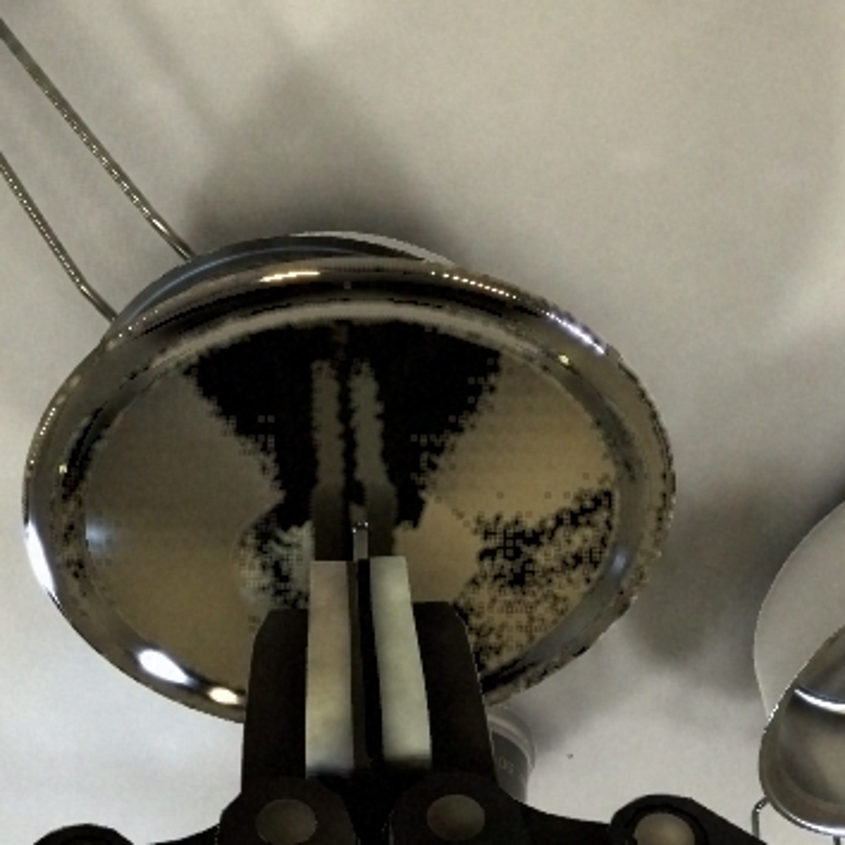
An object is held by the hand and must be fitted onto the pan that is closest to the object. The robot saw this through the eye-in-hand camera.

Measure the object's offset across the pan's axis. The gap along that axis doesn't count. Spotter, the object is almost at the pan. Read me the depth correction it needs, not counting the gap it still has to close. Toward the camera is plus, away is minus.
-10.0 mm
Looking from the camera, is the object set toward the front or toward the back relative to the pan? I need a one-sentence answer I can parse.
It is set toward the front.
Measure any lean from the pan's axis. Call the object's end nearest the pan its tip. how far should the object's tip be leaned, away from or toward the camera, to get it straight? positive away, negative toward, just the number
+5.1°
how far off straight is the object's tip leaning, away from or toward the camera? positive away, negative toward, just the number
-5.1°
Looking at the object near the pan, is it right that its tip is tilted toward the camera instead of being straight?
Yes
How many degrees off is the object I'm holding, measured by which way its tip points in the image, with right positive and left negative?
-14.6°
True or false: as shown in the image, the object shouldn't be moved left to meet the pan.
False
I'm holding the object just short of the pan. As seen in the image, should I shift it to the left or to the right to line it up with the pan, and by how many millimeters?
To the left, 10.5 mm
